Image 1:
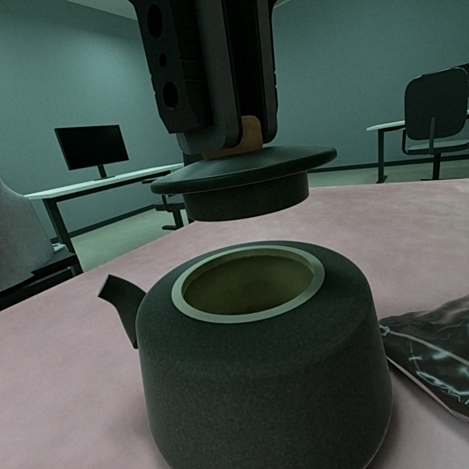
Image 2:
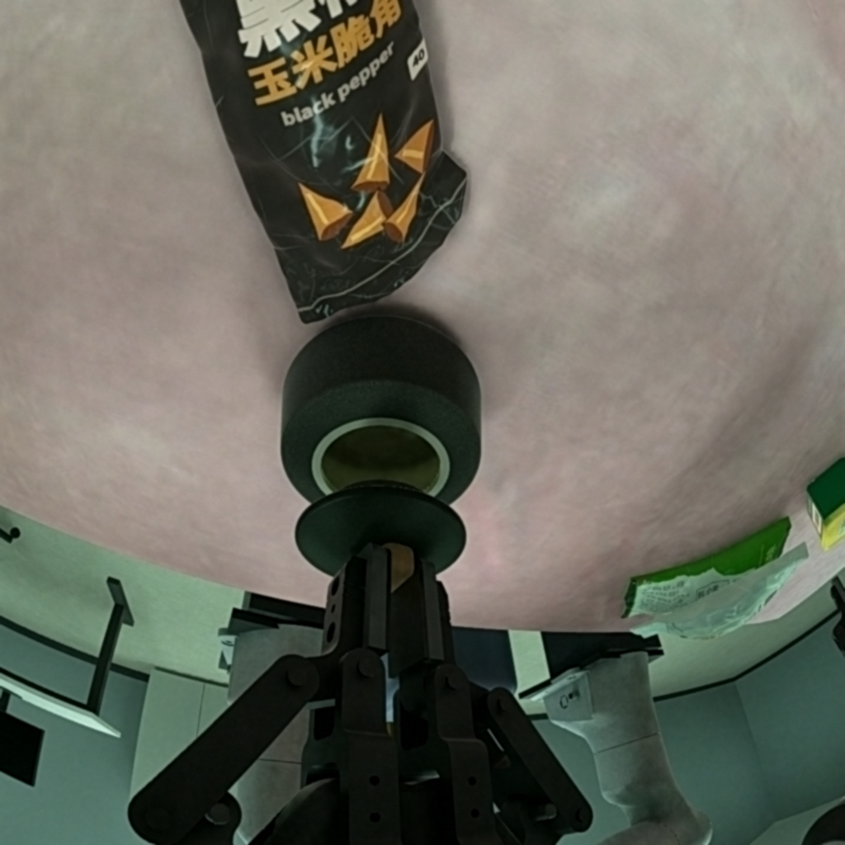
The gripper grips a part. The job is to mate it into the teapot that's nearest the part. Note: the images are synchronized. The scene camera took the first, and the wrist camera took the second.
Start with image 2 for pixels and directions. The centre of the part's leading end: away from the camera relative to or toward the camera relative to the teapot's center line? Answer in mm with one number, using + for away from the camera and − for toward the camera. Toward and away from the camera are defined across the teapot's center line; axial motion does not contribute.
-5.1
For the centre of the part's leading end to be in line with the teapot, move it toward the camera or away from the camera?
Away
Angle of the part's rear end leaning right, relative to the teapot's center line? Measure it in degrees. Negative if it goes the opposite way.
-1
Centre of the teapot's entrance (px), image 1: [245, 274]
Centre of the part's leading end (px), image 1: [247, 203]
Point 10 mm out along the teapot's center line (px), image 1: [241, 250]
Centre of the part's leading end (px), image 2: [380, 516]
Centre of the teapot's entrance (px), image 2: [380, 471]
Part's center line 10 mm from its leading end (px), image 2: [380, 539]
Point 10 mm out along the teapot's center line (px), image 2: [380, 489]
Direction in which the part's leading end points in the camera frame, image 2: [-0.05, -0.65, 0.76]
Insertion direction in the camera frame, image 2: [-0.06, -0.64, 0.76]
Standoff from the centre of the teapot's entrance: 27.8 mm
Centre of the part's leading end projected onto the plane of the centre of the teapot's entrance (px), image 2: [381, 463]
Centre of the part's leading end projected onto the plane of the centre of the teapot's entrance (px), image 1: [258, 274]
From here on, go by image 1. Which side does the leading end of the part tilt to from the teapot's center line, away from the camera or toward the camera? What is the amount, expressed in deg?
1 degree toward
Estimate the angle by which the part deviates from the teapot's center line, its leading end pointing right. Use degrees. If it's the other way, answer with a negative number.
1
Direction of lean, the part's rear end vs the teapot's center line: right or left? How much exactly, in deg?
1 degree left
